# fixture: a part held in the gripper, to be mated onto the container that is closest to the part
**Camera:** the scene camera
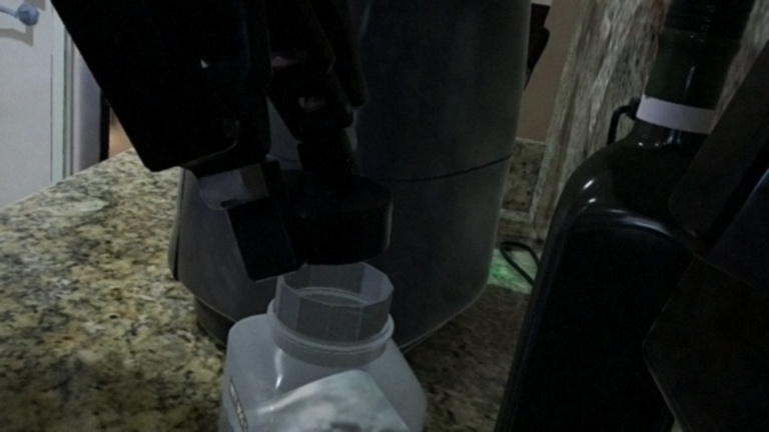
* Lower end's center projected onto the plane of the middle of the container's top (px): (306, 301)

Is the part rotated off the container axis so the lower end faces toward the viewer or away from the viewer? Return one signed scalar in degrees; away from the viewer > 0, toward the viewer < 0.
0

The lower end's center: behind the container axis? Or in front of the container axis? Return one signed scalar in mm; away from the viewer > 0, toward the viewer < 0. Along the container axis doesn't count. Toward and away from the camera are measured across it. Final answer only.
-24

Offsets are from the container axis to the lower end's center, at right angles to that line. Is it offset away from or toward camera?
Toward
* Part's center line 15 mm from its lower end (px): (318, 199)
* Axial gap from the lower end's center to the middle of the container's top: 27 mm
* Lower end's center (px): (316, 236)
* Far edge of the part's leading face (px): (321, 213)
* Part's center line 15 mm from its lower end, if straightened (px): (321, 199)
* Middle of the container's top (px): (336, 278)
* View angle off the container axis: 65 degrees

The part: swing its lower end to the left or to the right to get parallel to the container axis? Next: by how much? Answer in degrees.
Left, 4 degrees
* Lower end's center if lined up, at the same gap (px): (346, 219)
